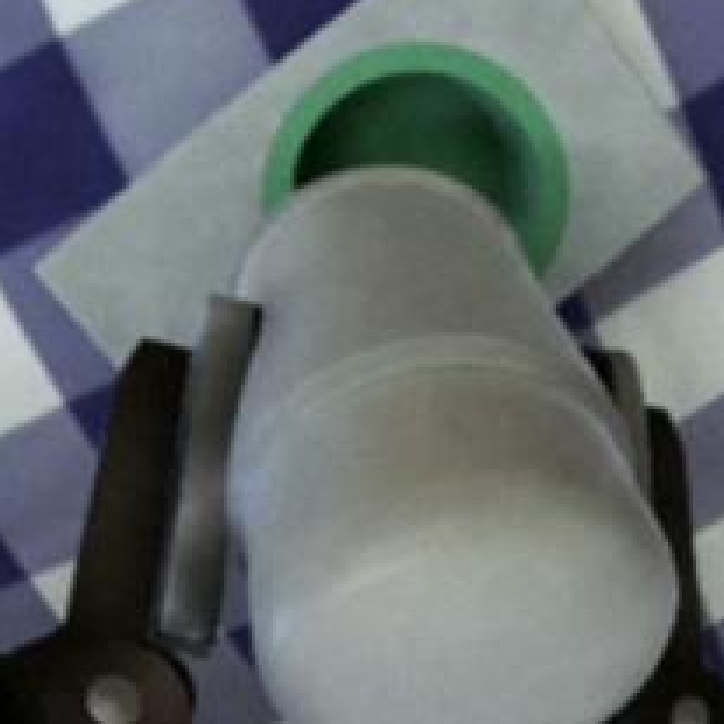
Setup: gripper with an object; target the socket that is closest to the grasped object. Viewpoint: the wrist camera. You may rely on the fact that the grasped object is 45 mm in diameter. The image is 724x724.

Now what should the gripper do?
Tilt the object's back end 5.7° toward the top of the picture, pivoting on its leading end. Shift the object 9.1 mm right and 11.5 mm toward the top of the picture. Then slide it straight in.

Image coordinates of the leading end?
(382,315)

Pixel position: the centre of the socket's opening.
(418,199)

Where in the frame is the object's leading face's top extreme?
(382,164)

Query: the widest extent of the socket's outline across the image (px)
254 px

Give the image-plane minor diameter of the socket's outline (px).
247 px

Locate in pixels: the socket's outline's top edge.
(418,71)

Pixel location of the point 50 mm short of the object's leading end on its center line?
(441,531)

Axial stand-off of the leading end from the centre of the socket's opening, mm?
Hard to tell from nearly end-on: roughly 25 to 41 mm. A side view would settle it.

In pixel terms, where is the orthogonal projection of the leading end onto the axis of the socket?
(445,236)

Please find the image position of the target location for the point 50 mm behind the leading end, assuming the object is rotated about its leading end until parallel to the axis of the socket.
(431,487)

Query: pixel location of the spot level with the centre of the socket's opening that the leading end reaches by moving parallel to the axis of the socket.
(368,264)
